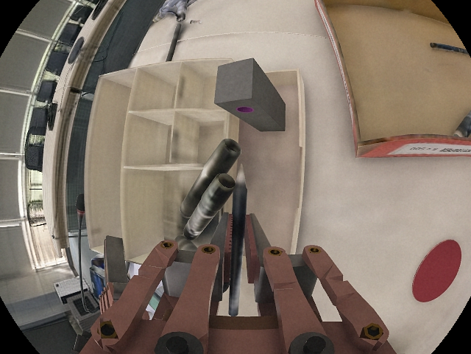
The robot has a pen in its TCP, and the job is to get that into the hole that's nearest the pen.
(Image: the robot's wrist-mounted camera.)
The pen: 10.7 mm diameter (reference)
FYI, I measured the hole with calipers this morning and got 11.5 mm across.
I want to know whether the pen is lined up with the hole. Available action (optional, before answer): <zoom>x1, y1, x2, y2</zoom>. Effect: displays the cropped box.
<zoom>170, 80, 320, 230</zoom>
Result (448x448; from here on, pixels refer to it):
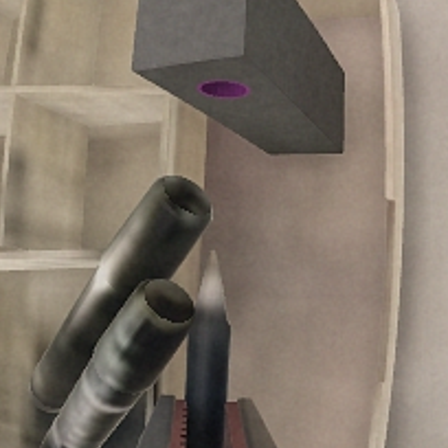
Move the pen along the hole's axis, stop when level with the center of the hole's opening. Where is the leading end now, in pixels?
(222, 93)
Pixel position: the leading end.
(213, 249)
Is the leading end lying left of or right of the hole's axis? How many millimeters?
left, 0.2 mm
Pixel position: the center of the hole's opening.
(223, 89)
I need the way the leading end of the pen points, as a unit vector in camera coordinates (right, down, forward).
[0.05, -1.00, -0.06]
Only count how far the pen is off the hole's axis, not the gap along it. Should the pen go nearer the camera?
Yes
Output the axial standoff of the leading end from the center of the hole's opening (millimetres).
40.2 mm
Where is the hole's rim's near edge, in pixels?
(224, 81)
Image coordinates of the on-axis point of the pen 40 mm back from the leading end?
(205, 408)
